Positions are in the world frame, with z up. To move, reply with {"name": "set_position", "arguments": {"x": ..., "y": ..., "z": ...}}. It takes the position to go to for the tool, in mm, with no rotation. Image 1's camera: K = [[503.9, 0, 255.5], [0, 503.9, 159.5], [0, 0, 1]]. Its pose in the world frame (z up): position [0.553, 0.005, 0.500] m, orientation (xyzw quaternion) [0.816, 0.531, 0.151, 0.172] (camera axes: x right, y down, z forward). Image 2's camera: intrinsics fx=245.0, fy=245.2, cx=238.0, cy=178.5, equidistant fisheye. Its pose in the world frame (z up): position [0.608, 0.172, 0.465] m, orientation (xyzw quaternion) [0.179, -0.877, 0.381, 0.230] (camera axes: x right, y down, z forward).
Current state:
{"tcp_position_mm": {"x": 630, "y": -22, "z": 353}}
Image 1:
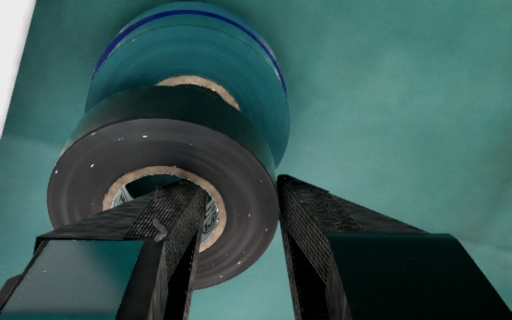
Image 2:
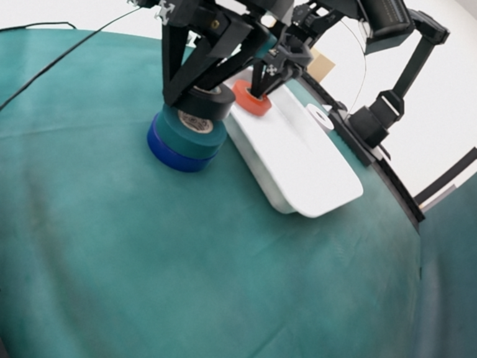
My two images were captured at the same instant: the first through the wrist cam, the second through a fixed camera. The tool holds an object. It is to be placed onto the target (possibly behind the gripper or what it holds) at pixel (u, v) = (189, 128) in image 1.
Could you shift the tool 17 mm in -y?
{"name": "set_position", "arguments": {"x": 630, "y": -39, "z": 353}}

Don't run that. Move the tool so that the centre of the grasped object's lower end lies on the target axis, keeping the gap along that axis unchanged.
{"name": "set_position", "arguments": {"x": 620, "y": -11, "z": 353}}
